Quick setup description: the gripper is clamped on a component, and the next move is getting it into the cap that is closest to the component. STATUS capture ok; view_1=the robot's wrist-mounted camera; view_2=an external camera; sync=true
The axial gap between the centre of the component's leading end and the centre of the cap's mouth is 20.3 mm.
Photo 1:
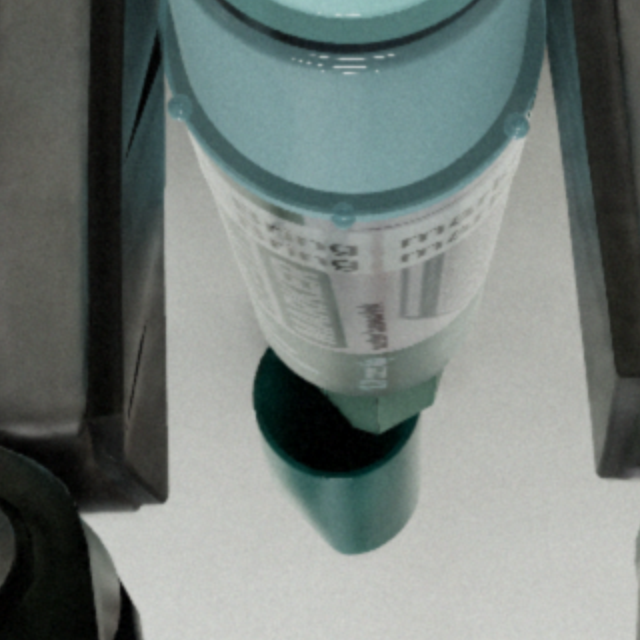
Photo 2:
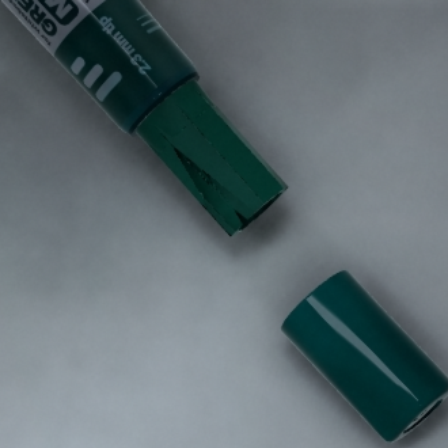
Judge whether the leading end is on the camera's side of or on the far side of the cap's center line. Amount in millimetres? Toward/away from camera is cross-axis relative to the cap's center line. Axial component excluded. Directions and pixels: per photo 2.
Camera's side, 2.4 mm

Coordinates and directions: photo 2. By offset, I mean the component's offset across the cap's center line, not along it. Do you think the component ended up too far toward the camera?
Yes

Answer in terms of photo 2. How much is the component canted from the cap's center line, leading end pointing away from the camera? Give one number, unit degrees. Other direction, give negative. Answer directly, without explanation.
9

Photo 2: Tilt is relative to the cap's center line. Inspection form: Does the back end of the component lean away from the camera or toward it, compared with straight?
The back end leans 9° toward the camera.

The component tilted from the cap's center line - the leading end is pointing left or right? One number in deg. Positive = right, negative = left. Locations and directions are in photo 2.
-1

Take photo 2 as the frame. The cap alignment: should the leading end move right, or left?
Left
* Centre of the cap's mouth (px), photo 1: (338, 392)
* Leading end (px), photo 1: (369, 352)
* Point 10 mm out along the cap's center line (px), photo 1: (335, 360)
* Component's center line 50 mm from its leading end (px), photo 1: (363, 225)
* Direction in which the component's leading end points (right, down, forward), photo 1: [0.04, 0.39, 0.92]
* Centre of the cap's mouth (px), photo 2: (314, 300)
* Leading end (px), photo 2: (259, 212)
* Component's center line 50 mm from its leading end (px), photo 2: (95, 28)
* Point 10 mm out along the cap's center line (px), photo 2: (280, 264)
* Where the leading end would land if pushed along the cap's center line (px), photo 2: (327, 284)
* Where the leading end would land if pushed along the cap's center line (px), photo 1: (373, 419)
